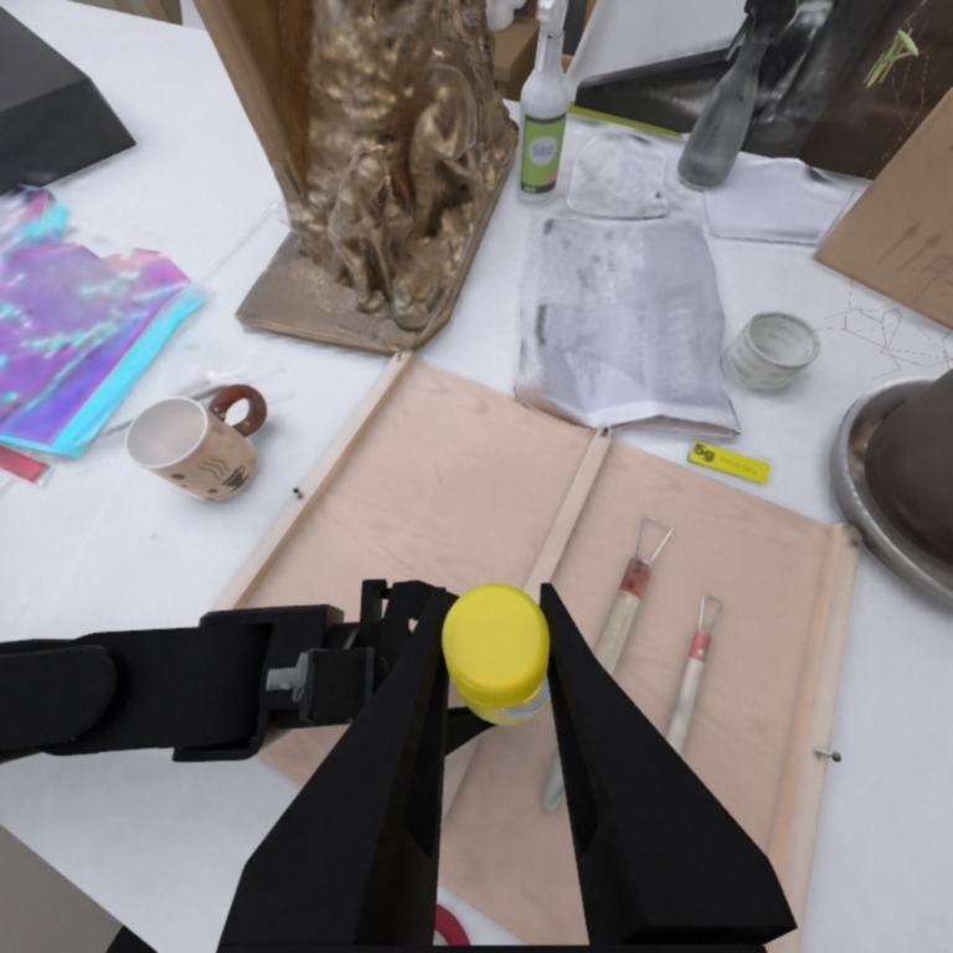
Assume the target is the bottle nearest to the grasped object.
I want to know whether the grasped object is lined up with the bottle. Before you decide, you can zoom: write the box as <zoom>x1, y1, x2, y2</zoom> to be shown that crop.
<zoom>370, 550, 560, 740</zoom>
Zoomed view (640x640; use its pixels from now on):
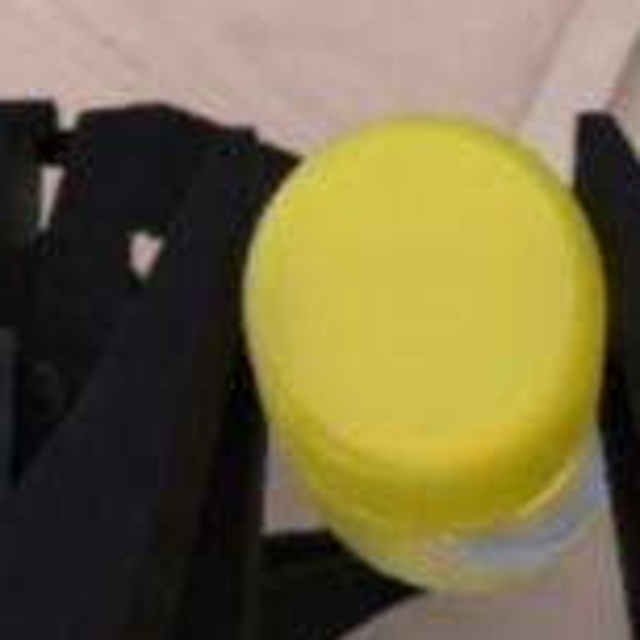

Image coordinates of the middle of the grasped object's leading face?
x=428, y=344

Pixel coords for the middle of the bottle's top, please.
x=497, y=424

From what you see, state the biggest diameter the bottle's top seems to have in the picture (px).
262

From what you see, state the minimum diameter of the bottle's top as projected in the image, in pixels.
232

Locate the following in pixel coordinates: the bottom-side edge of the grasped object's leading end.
x=430, y=539

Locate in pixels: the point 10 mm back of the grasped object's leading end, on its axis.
x=424, y=308

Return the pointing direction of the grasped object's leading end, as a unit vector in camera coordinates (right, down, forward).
[0.07, 0.65, 0.76]

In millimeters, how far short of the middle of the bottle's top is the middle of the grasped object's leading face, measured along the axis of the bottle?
Unclear from nearly end-on: probably 17 to 34 mm. A side view would settle it.

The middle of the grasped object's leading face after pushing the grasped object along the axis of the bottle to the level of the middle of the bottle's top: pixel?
x=424, y=338

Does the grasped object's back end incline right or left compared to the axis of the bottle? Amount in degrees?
2° left

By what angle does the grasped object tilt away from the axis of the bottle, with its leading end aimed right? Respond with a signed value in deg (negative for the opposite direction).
2

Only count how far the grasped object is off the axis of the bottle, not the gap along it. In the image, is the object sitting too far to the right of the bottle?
No

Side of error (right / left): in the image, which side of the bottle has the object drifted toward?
Left

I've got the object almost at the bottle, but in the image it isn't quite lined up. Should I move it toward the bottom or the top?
bottom

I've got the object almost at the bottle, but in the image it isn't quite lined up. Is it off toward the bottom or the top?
top

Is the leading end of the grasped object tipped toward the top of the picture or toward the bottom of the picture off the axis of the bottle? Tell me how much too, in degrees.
18° down

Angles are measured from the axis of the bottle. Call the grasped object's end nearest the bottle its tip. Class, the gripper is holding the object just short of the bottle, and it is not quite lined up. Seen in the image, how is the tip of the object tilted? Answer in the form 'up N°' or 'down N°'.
down 18°
